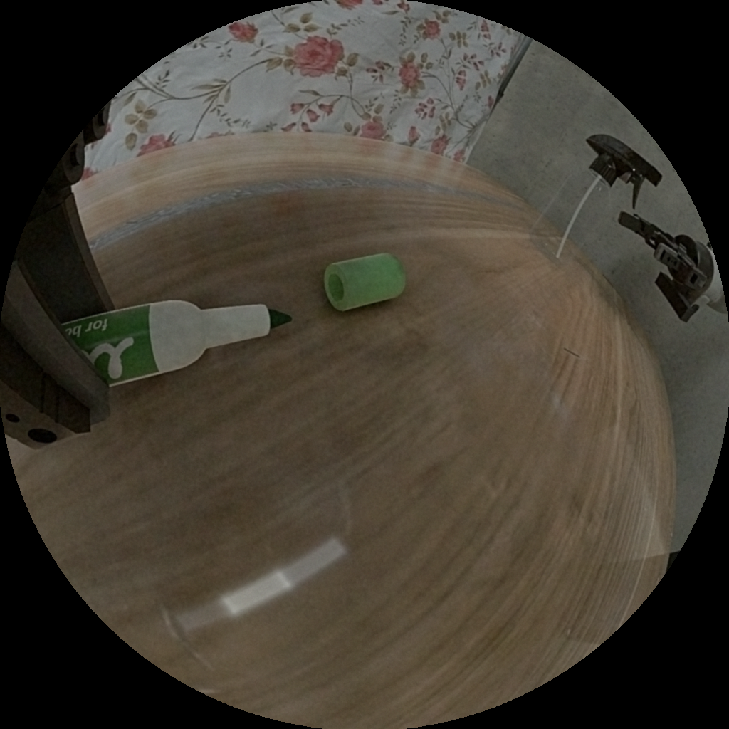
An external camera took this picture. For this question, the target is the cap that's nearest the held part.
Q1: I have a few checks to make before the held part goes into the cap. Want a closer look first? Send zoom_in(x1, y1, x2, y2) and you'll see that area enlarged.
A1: zoom_in(150, 180, 460, 490)
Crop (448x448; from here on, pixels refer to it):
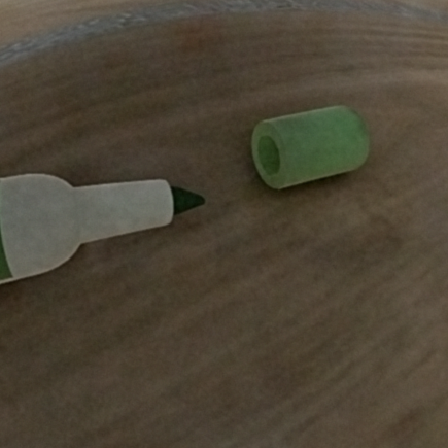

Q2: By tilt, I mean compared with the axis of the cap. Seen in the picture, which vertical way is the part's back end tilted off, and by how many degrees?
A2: Up, 10.5°

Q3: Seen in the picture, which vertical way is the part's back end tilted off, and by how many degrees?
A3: Up, 10.5°

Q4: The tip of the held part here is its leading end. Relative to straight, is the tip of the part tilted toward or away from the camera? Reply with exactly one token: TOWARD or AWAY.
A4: AWAY

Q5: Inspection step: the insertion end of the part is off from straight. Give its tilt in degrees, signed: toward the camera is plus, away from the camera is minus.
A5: -4.9°

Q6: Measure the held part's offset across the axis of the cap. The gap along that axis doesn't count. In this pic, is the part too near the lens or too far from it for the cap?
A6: Too near

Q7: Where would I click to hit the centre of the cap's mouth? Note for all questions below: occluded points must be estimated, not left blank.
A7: (268, 155)

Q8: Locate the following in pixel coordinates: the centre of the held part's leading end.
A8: (202, 198)

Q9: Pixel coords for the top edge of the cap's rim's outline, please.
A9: (263, 134)

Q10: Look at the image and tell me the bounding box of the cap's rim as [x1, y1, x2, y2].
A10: [257, 134, 280, 176]

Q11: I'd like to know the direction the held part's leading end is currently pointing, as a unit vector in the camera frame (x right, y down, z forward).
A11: [0.78, -0.20, 0.60]

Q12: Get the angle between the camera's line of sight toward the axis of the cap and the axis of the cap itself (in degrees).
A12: 61.5 deg

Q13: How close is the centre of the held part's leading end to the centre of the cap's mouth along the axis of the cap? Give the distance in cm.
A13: 1.95 cm

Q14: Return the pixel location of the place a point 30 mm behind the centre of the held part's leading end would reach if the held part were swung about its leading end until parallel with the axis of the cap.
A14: (46, 257)

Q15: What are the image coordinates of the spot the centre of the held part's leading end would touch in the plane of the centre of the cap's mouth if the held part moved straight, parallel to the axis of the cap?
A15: (290, 172)

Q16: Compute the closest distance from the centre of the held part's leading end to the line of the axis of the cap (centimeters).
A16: 0.86 cm
